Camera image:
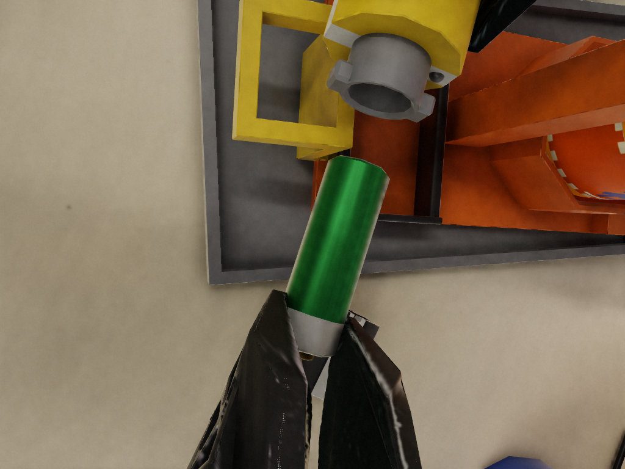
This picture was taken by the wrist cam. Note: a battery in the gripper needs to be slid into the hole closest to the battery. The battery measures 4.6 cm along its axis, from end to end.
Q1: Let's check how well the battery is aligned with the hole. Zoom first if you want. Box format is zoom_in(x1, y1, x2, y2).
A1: zoom_in(220, 30, 610, 420)
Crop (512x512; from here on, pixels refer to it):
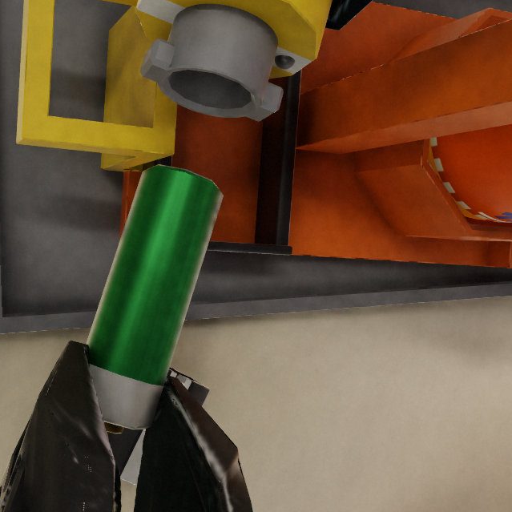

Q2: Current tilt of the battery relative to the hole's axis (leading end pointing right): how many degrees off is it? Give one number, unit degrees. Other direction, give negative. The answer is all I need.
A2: 2

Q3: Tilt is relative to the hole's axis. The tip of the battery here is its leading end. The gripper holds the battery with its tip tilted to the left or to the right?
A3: The tip is tilted to the right.

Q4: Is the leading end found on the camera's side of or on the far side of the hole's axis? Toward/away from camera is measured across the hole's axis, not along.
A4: Camera's side

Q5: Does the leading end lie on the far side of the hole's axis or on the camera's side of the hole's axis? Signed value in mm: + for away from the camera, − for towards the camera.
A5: -1.9

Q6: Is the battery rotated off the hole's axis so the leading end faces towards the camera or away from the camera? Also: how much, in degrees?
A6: Towards, 1 deg
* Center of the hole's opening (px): (207, 94)
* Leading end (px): (184, 179)
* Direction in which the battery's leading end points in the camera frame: [0.31, -0.95, 0.09]

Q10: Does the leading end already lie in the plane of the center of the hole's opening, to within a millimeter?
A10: No
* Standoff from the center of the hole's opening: 17.3 mm
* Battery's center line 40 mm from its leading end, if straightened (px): (121, 397)
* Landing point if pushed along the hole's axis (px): (209, 90)
